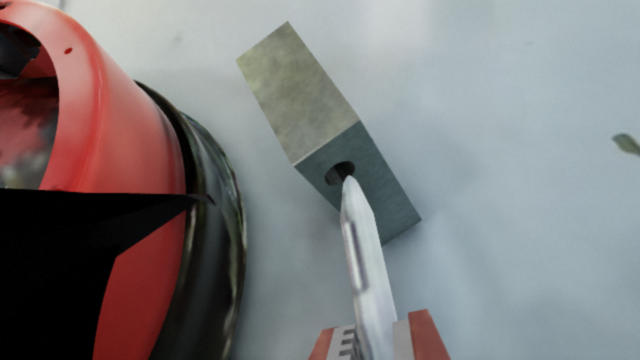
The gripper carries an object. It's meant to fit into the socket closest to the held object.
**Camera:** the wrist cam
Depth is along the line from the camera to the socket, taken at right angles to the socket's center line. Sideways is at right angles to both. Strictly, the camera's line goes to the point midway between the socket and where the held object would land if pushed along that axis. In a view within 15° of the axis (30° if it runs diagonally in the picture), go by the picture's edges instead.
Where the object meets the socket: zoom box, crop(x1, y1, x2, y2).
crop(290, 120, 460, 290)
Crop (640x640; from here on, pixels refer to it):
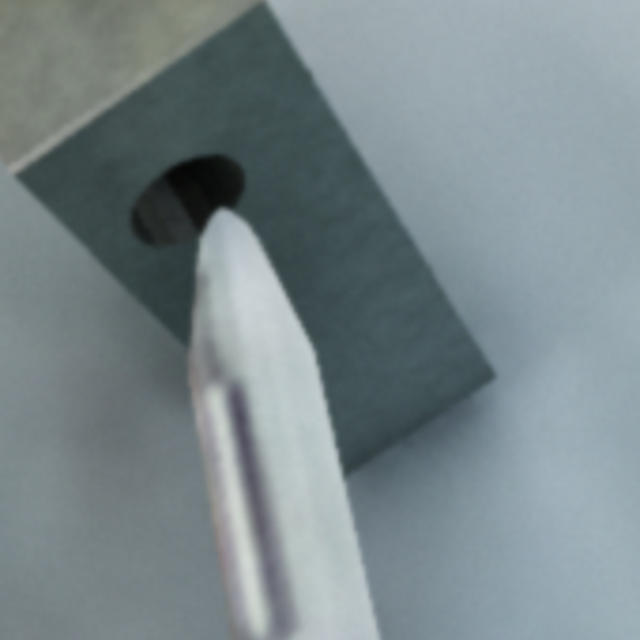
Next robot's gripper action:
Swing the object's tail end 16 degrees right and 9 degrees away from the camera, pivoting on its leading end. Move the object 1.6 mm left. Then push it straight in.
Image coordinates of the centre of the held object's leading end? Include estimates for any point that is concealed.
(221, 213)
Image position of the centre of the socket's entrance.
(188, 201)
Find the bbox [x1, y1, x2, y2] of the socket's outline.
[129, 155, 244, 246]
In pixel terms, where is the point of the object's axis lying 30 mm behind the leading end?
(295, 591)
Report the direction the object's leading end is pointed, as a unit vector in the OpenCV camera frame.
[-0.10, -0.73, 0.67]
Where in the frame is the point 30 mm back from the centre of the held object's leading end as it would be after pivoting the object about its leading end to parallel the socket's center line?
(445, 564)
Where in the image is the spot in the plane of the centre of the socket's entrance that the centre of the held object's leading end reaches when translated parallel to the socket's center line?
(209, 193)
